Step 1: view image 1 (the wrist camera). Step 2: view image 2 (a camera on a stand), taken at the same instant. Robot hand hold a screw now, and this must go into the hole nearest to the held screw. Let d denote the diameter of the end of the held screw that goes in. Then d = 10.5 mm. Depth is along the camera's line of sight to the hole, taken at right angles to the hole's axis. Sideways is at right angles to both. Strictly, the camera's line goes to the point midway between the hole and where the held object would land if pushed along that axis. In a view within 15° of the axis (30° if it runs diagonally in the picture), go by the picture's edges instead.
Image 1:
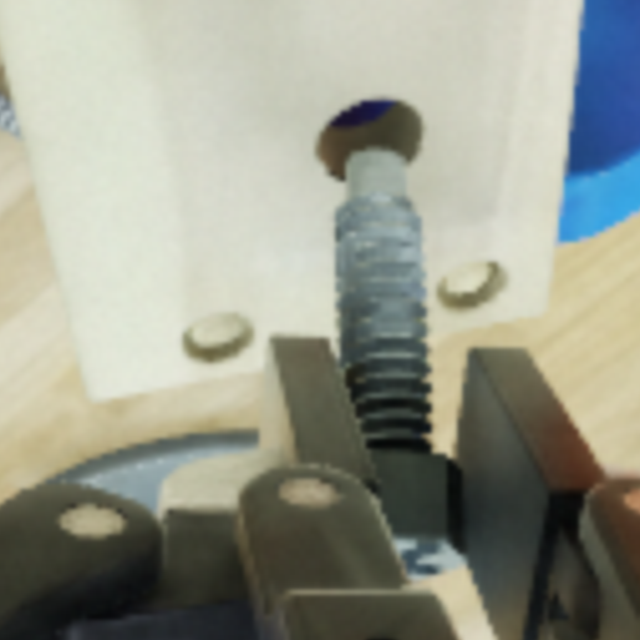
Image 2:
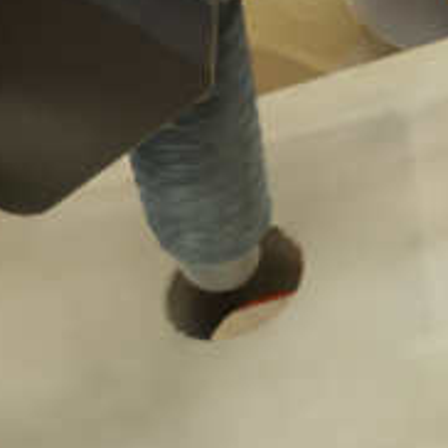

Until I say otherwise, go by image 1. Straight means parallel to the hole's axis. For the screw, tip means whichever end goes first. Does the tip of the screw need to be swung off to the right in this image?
No.
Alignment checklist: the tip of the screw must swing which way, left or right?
left
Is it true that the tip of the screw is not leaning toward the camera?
No
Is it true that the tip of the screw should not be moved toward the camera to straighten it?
Yes
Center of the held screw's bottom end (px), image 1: (375, 161)
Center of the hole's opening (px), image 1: (371, 141)
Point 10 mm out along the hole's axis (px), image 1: (392, 196)
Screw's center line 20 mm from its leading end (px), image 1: (382, 306)
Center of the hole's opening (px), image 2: (233, 280)
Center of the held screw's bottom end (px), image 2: (220, 260)
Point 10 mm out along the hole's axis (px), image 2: (192, 210)
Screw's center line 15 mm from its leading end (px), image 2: (199, 164)
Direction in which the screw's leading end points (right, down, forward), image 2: [-0.03, 0.52, 0.86]
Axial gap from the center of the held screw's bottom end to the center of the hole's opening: 3.6 mm
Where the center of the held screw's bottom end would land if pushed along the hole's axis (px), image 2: (234, 284)
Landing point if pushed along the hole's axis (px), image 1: (367, 142)
